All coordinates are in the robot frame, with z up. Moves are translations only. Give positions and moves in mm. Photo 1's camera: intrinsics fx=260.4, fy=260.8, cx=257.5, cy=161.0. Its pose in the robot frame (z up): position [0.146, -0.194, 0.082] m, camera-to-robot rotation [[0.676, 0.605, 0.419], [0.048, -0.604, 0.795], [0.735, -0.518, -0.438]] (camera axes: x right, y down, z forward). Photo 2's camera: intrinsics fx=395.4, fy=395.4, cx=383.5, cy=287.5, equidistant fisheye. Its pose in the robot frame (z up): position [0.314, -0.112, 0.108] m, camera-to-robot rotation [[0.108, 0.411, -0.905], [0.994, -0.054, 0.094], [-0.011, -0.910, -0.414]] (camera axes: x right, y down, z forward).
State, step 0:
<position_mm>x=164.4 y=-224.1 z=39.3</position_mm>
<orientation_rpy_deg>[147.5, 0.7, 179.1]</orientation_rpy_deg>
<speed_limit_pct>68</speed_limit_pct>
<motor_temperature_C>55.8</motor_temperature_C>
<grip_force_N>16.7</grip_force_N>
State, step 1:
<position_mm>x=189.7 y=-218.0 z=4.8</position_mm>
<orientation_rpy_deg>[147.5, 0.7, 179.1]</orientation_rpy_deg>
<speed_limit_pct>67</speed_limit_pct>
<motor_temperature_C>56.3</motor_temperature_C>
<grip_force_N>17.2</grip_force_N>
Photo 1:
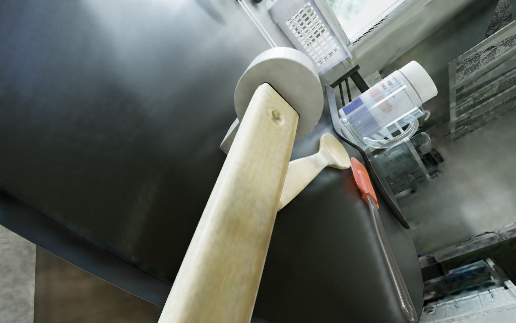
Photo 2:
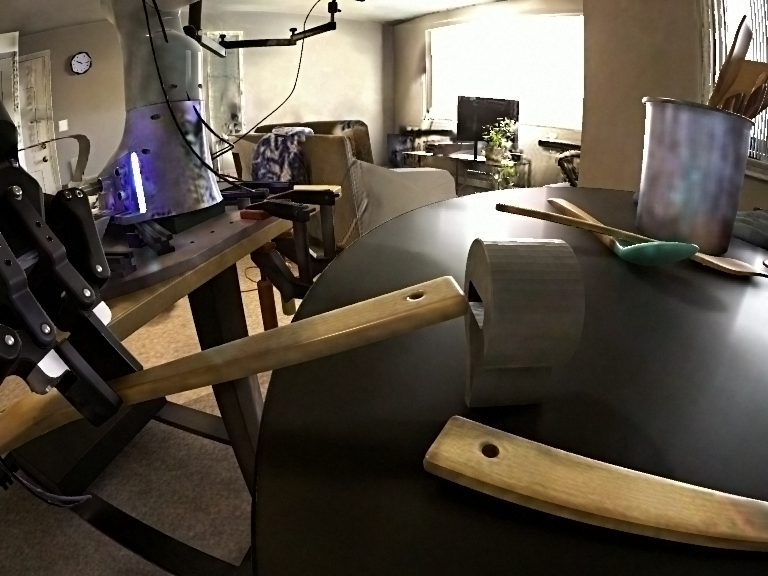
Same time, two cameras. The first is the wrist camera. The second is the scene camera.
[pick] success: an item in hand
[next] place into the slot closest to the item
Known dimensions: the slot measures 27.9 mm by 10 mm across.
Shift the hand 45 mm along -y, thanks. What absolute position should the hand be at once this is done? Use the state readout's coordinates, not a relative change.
x=189.7 y=-263.0 z=4.8
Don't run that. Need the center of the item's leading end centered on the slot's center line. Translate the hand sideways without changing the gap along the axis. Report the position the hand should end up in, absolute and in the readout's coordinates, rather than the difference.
x=192.1 y=-218.3 z=1.6
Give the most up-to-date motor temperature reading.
56.3 C
